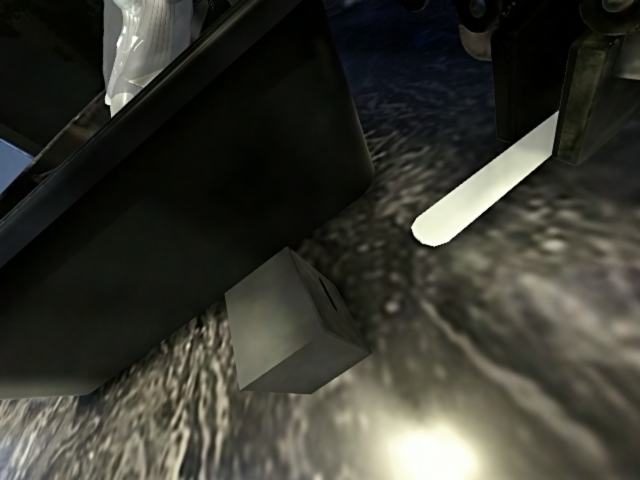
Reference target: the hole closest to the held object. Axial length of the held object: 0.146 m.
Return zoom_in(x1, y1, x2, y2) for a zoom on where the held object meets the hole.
zoom_in(290, 150, 620, 480)
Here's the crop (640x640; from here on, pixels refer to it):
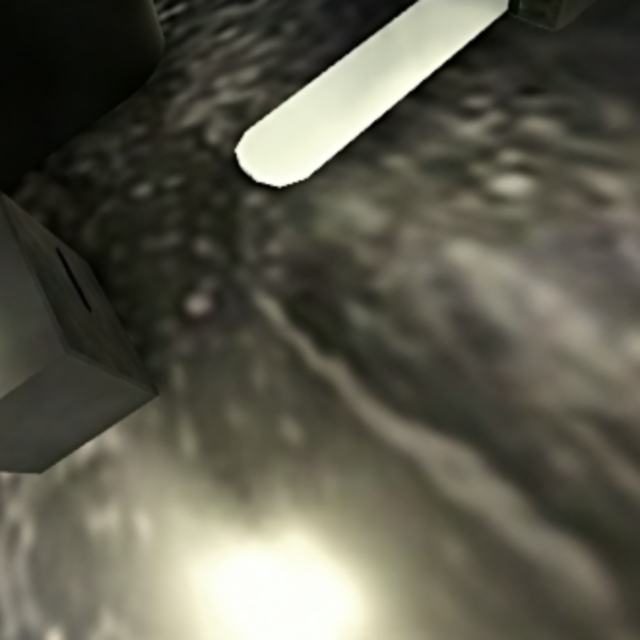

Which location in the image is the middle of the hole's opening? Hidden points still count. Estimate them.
(72, 277)

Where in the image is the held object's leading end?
(249, 174)

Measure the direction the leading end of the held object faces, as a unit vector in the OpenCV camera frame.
[-0.76, 0.65, 0.03]

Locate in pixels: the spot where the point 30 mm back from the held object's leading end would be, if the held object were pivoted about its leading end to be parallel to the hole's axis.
(415, 57)

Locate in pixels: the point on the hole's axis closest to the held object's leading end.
(238, 158)

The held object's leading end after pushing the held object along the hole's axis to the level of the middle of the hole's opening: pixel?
(83, 292)

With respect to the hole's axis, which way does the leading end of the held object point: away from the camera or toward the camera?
toward

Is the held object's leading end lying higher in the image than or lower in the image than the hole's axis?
lower

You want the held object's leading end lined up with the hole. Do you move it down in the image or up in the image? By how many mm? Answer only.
up, 3.1 mm

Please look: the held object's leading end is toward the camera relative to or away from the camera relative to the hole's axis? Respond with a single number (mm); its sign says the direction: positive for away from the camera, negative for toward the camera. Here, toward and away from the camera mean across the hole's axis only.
1.0

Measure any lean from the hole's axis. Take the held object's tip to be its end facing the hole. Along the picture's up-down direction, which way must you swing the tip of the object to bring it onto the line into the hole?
Upward

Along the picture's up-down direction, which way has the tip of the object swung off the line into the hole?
Downward

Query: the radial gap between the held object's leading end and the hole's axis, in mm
3.2 mm
